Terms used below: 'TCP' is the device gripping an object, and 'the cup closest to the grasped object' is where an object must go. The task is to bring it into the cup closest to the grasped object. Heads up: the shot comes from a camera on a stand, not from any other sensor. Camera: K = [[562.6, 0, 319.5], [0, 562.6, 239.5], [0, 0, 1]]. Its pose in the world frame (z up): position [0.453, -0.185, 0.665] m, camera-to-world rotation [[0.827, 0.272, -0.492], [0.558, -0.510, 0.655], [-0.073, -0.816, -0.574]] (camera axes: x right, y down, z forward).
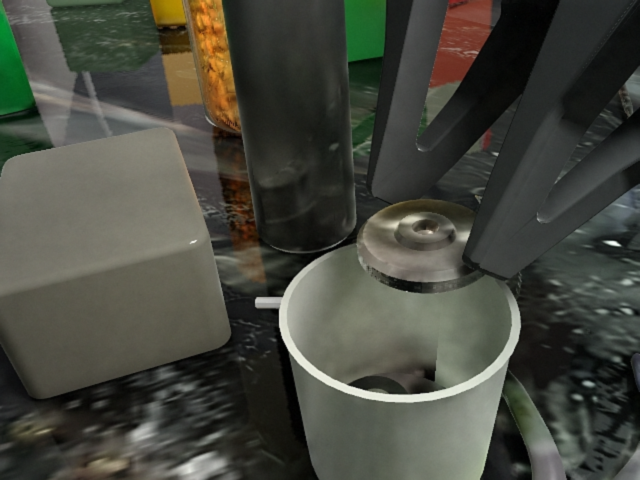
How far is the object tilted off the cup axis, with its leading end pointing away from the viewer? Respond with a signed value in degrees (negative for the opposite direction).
1
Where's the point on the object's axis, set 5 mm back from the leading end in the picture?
(425, 234)
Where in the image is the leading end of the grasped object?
(425, 251)
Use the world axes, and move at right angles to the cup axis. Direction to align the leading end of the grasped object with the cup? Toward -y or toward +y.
-y
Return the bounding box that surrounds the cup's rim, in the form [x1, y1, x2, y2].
[287, 242, 511, 394]
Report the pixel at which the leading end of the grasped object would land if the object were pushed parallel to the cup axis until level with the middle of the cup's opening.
(422, 312)
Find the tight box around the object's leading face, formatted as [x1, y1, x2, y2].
[358, 214, 495, 296]
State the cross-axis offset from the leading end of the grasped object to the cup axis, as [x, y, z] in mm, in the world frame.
[-6.7, -1.1, 0.0]
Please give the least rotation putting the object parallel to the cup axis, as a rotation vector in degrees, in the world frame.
[-1, 1, 0]
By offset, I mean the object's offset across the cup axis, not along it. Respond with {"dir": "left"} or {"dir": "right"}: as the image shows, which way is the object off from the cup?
{"dir": "right"}
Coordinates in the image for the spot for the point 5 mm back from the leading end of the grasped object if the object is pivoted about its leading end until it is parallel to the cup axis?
(425, 234)
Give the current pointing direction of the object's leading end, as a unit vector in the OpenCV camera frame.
[0.10, 0.81, 0.58]
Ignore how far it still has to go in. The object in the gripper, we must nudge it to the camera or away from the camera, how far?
Away from the camera, 2.0 mm.
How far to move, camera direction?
2.0 mm away from the camera.
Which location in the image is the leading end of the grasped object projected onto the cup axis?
(396, 246)
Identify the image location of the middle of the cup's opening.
(396, 306)
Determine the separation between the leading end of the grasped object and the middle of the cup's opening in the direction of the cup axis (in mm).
18.9 mm
